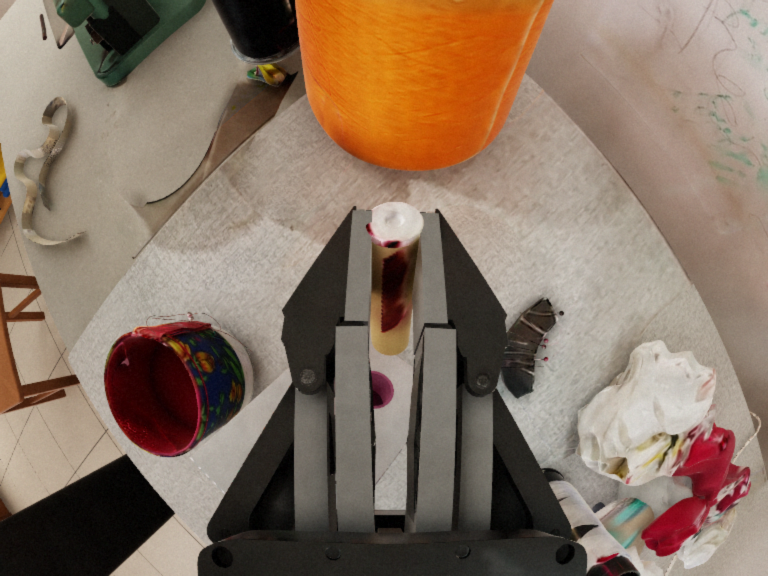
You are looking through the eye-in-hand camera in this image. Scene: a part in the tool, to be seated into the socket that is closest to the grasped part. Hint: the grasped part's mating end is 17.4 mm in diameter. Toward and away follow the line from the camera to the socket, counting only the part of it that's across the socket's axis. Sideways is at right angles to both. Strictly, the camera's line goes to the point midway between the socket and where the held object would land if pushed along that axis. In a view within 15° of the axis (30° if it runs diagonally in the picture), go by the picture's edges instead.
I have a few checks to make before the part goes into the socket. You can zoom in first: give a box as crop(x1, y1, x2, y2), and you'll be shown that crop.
crop(260, 190, 470, 400)
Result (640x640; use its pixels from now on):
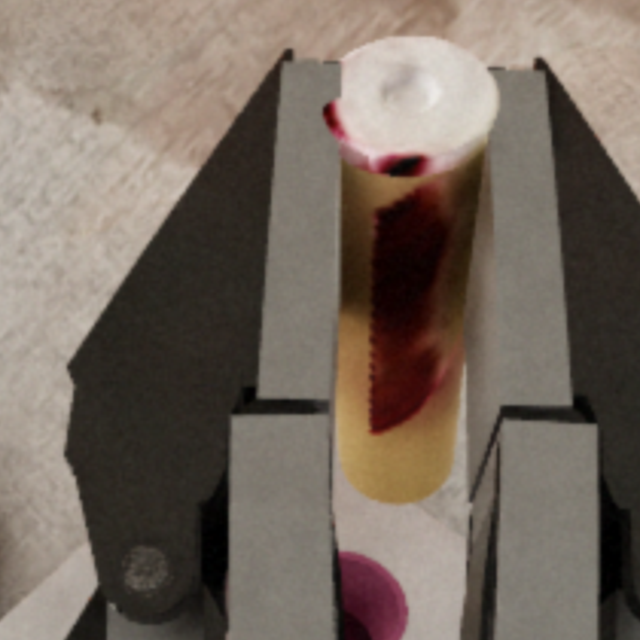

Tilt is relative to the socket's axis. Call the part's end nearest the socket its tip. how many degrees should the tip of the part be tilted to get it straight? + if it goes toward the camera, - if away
+10°

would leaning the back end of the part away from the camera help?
yes

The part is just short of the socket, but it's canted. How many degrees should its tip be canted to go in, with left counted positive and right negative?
+10°

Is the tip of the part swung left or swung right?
It's swung right.

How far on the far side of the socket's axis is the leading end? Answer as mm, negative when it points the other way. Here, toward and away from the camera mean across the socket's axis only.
7

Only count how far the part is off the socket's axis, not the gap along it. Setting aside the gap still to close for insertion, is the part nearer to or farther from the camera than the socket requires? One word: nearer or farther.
farther
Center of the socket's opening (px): [345, 607]
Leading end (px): [396, 454]
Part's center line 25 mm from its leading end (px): [400, 359]
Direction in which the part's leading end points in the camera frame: [0.00, 0.61, 0.79]
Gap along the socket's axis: 35 mm
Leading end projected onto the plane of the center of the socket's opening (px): [346, 566]
